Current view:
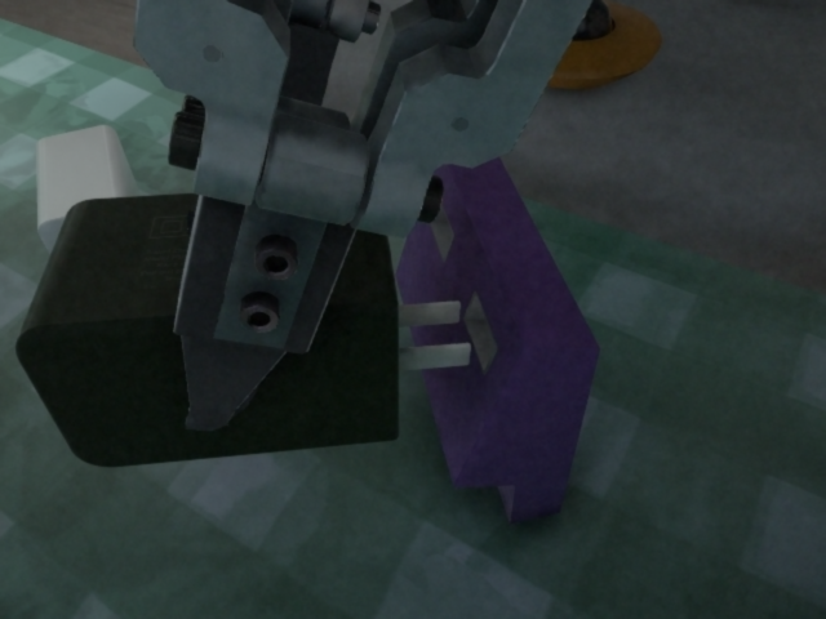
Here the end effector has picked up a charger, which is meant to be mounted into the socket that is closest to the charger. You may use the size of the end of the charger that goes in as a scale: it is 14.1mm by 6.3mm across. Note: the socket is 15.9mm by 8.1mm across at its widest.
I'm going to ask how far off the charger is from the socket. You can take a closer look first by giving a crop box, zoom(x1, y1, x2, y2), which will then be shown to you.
zoom(310, 160, 550, 400)
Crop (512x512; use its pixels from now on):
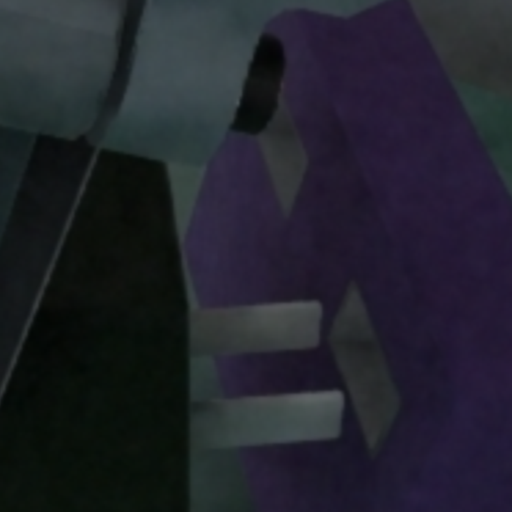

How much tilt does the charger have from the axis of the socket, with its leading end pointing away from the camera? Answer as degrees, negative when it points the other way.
-13

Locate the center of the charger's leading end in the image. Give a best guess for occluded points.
(330, 367)

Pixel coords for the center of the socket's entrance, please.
(362, 367)

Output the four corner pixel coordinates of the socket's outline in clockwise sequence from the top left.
(354, 286), (396, 397), (371, 452), (331, 341)

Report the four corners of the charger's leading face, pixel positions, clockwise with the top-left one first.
(320, 297), (345, 397), (340, 440), (317, 340)

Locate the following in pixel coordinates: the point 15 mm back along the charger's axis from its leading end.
(182, 379)

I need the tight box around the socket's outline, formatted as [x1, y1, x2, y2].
[331, 286, 396, 452]

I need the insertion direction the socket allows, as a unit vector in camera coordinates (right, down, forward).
[0.95, 0.04, 0.32]

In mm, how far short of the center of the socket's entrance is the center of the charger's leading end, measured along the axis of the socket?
4.3 mm

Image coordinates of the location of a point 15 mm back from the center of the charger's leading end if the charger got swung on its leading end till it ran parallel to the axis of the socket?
(188, 363)

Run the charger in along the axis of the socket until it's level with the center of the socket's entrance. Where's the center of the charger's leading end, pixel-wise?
(369, 368)
